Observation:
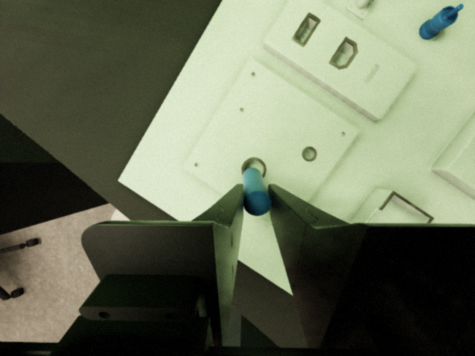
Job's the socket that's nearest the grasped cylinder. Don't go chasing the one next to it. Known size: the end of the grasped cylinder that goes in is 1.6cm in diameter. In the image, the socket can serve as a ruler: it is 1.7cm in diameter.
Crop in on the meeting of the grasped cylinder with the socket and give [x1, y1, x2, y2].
[210, 130, 310, 230]
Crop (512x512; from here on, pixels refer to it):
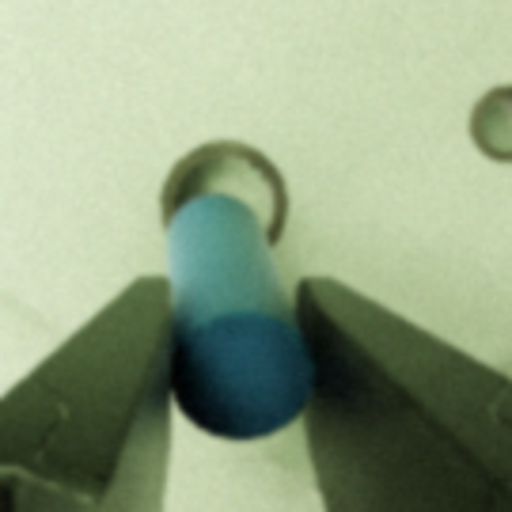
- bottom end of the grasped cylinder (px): [214, 239]
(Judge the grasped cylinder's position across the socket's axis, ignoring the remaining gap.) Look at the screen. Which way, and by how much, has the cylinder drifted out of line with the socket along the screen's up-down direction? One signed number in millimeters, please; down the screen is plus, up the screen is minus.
+5.2 mm
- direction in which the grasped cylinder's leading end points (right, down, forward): [0.02, -0.32, 0.95]
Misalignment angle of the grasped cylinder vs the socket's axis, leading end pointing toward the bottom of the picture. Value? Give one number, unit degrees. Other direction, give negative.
-14
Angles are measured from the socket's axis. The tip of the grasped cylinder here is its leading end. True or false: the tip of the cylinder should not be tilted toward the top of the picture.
True
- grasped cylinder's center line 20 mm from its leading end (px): [223, 282]
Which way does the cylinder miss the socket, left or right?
left
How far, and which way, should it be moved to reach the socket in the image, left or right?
1.7 mm right
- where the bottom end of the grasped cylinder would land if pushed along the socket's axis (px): [213, 236]
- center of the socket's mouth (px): [223, 206]
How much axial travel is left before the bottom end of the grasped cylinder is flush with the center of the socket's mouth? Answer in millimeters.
Unclear from nearly end-on: probably 2 to 17 mm. A look from the side would settle it.
